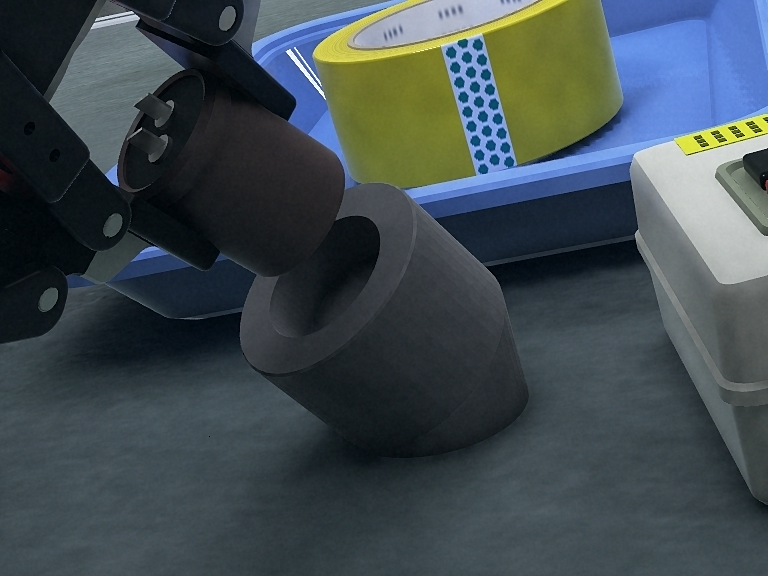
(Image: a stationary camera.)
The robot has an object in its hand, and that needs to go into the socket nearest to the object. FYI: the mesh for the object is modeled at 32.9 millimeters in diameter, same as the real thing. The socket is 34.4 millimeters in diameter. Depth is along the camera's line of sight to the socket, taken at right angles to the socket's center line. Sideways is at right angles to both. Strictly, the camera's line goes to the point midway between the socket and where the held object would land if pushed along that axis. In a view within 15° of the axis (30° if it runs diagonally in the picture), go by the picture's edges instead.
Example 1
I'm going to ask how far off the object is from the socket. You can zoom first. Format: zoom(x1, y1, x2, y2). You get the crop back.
zoom(50, 0, 520, 470)
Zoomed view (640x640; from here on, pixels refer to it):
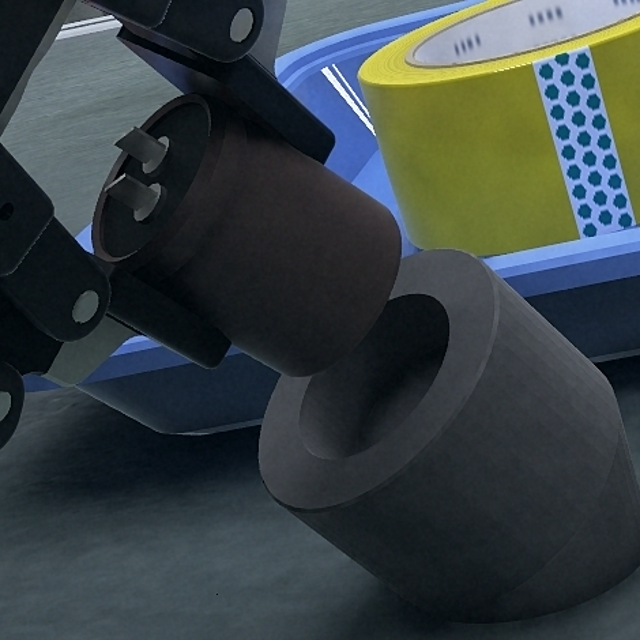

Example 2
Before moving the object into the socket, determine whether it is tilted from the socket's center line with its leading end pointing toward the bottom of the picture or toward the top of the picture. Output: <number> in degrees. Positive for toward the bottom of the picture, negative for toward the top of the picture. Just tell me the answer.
-8.2

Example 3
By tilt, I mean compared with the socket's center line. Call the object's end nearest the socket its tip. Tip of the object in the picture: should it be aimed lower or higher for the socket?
lower

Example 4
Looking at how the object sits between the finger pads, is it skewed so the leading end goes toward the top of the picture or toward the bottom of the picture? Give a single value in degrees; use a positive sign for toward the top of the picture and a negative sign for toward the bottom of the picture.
-0.2

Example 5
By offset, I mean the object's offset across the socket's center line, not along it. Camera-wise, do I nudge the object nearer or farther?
farther

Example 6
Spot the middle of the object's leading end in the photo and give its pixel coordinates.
(336, 291)

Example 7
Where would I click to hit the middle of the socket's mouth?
(372, 375)

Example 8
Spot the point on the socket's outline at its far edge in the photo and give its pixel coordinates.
(335, 342)

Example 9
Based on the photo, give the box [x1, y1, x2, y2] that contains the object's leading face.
[272, 205, 404, 380]

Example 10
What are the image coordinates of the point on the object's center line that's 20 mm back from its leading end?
(244, 235)

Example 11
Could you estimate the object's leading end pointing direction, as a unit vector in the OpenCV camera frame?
[0.71, 0.43, 0.56]

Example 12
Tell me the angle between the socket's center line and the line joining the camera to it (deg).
58.7

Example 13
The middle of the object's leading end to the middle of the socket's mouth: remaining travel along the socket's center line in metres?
0.0176 m

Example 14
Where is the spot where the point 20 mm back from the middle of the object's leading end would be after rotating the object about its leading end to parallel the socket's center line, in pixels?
(254, 220)

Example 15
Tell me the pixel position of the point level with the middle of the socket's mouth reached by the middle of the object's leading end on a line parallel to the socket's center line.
(404, 350)
